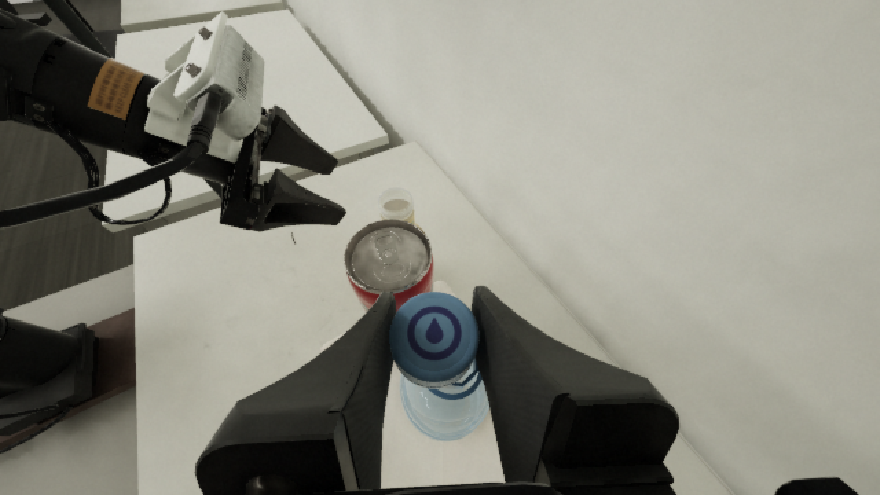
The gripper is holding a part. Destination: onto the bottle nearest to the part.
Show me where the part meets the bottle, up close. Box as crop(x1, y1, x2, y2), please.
crop(370, 280, 510, 420)
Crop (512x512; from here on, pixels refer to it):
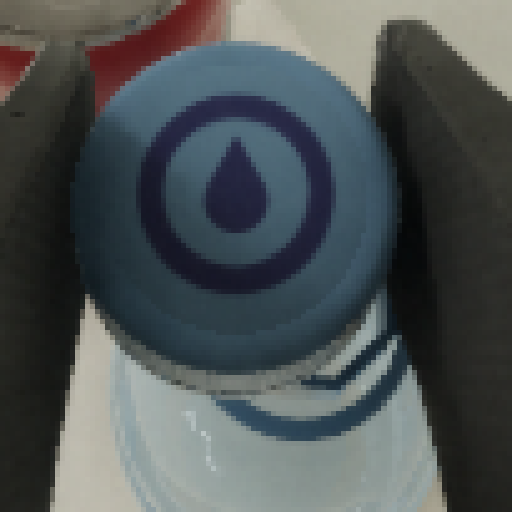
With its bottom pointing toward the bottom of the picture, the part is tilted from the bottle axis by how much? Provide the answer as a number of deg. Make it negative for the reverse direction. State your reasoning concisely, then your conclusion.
Bottom at [234, 228]
10 mm back along its center line: [235, 199]
If it were straight, that would be at [235, 198]
The difference has a component of 1.2 px toward the bottom of the picture
At about 10.68 px/mm, that's 1.2 / 10.68 = 0.1 mm
Its rear end leans asin(0.1 / 10) = 1° that way, so its bottom points toward the top of the picture
Final answer: -1
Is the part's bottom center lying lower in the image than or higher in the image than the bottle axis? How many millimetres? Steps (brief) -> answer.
Bottom at [234, 228], bottle at [303, 284]
Gap along the axis ≈ 30.5 mm
Pushed straight on, it lands at [232, 296]
Its miss has a component of 12.5 px toward the bottom of the picture
Scale that way ≈ 8.3 px/mm
Offset = 12.5 / 8.3 = 1.5 mm
Final answer: Lower, 1.5 mm
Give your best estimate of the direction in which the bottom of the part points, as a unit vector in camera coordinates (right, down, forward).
[-0.03, 0.55, 0.83]
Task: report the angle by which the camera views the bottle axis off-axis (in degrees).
13°
